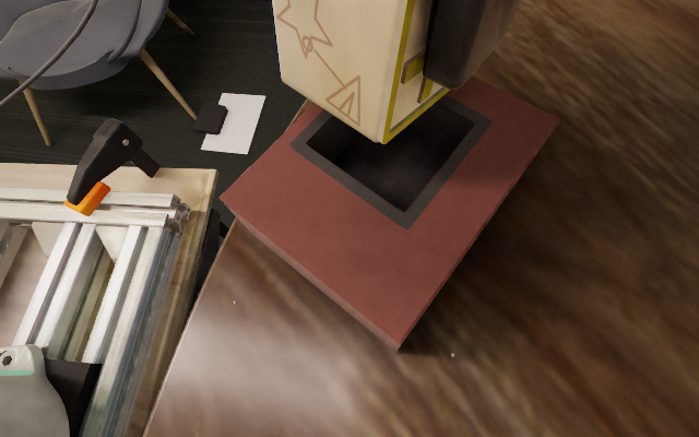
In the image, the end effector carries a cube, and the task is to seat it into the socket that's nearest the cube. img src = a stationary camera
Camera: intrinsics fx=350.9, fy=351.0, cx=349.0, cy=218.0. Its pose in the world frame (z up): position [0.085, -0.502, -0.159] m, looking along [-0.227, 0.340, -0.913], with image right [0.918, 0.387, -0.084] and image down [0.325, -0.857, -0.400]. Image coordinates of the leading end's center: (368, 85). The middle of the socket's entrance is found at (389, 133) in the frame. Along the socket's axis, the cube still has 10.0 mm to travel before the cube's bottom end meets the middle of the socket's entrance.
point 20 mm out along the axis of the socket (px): (391, 72)
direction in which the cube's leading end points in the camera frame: [-0.08, 0.57, 0.82]
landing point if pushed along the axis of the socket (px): (369, 113)
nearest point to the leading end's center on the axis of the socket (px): (390, 106)
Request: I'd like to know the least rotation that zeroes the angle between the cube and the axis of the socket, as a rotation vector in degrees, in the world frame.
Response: [14, -4, 0]
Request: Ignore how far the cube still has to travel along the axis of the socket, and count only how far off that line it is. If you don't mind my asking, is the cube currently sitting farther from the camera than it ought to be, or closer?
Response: farther
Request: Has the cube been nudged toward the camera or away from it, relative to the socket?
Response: Away from it
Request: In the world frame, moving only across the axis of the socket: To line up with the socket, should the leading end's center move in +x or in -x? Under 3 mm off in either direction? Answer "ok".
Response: +x
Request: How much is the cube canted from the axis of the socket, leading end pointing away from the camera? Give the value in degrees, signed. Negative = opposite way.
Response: -12
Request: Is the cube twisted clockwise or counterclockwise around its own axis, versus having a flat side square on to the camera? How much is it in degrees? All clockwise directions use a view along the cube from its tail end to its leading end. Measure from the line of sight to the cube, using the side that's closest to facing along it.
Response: clockwise, 34 deg
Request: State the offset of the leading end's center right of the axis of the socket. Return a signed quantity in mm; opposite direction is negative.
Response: -5.2
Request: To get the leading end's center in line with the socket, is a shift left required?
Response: no
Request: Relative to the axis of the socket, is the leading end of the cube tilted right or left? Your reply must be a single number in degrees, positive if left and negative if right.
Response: 9
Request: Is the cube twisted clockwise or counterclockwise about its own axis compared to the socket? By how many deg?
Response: clockwise, 1 deg
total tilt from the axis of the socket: 15 deg
